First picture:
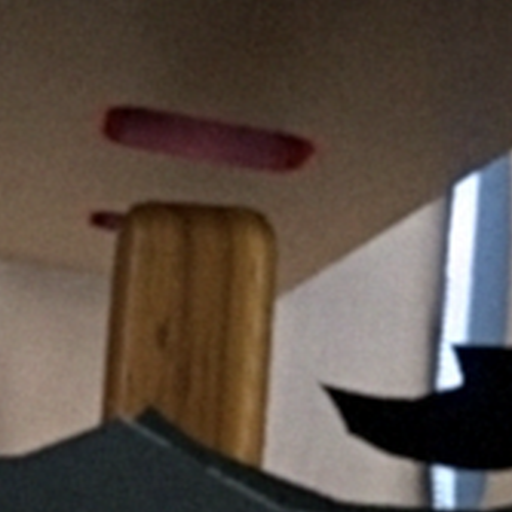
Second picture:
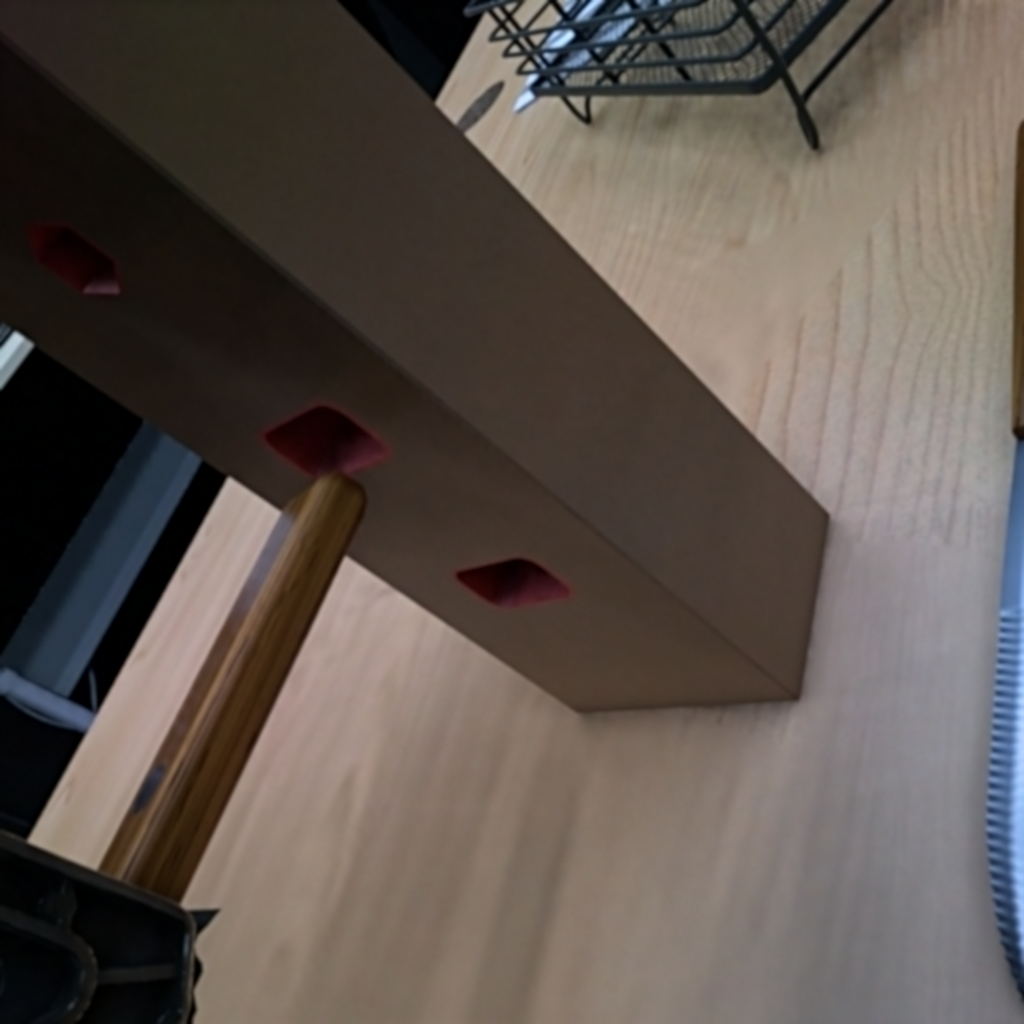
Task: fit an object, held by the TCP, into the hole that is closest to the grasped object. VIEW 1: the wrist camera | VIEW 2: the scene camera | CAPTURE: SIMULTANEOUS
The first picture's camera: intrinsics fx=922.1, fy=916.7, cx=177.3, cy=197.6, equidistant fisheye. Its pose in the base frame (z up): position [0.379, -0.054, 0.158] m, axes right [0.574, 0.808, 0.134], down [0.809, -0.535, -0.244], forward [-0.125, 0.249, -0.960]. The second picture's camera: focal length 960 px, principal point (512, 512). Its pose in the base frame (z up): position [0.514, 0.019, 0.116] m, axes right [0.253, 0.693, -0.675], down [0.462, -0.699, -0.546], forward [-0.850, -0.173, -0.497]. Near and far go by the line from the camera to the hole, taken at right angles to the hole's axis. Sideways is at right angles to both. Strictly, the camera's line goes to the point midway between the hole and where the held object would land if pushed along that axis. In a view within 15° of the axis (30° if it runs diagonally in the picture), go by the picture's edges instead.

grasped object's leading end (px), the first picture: (198, 205)
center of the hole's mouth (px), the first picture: (206, 141)
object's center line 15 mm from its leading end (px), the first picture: (189, 336)
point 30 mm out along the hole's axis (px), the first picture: (165, 414)
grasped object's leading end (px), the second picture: (334, 488)
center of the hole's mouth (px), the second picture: (324, 445)
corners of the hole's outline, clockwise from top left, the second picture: (257, 437), (327, 400), (395, 453), (321, 483)
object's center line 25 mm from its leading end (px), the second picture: (271, 613)
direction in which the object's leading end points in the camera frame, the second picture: [0.28, -0.78, 0.56]
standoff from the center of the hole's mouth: 6.1 mm
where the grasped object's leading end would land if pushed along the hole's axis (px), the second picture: (348, 460)
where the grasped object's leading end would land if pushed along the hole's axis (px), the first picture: (206, 155)
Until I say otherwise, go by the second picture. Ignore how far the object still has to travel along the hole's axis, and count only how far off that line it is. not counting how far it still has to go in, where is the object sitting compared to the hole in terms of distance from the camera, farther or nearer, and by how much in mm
farther, 1.1 mm
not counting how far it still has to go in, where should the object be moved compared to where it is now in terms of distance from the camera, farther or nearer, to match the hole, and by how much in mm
nearer, 1.1 mm
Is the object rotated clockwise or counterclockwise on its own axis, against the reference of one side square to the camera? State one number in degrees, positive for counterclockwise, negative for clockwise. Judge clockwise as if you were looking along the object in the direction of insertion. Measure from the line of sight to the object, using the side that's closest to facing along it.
-15
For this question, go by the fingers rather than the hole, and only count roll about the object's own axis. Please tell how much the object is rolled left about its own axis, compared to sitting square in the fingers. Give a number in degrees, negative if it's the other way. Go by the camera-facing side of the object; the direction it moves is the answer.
2
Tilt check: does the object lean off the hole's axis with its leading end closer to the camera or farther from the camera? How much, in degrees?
4° farther
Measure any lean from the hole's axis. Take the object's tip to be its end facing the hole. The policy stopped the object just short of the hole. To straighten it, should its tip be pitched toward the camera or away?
Its tip should be pitched toward the camera.
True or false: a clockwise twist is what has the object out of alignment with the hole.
False
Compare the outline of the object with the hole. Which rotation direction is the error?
Counterclockwise
